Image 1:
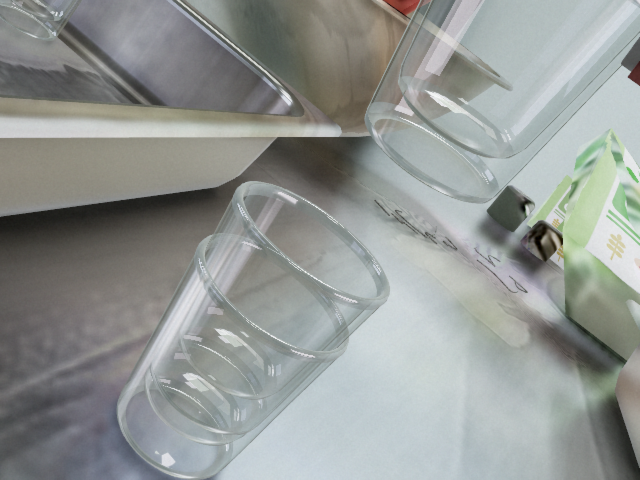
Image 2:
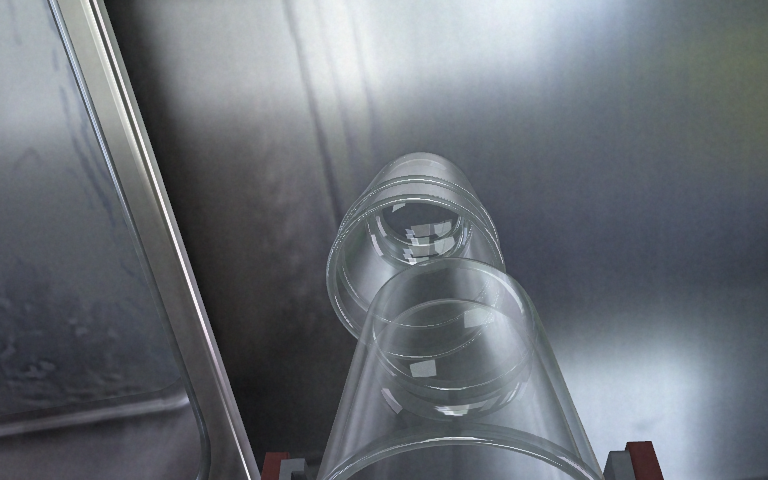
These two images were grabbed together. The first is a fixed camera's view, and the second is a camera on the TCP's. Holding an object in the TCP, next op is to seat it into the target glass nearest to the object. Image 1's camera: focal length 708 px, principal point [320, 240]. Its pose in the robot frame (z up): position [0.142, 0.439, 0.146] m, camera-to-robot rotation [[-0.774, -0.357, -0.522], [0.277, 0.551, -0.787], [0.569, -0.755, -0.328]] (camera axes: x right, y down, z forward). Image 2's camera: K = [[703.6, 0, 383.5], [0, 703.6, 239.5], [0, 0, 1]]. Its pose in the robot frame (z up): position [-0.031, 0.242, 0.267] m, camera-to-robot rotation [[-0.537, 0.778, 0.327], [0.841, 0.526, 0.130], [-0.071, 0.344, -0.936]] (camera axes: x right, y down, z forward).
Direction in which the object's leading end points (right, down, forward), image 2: [0.06, -0.51, 0.86]
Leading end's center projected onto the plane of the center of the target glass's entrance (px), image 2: [448, 267]
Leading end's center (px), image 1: [427, 157]
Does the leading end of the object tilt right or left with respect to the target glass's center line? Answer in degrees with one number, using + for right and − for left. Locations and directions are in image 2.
-0.5
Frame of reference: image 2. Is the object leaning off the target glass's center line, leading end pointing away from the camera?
No
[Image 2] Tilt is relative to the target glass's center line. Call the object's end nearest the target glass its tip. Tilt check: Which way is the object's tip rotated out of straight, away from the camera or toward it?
The tip is rotated 10.4° toward the camera.
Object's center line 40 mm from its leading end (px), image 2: [455, 457]
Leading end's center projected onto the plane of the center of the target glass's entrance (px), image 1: [347, 260]
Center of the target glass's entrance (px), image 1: [316, 238]
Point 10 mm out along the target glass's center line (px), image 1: [337, 210]
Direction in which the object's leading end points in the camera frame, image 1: [-0.47, 0.74, 0.48]
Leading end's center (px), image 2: [450, 326]
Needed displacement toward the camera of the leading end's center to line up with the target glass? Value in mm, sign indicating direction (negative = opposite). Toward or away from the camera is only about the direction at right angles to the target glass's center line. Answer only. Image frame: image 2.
-4.8
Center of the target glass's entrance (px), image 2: [415, 282]
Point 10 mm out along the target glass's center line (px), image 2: [414, 296]
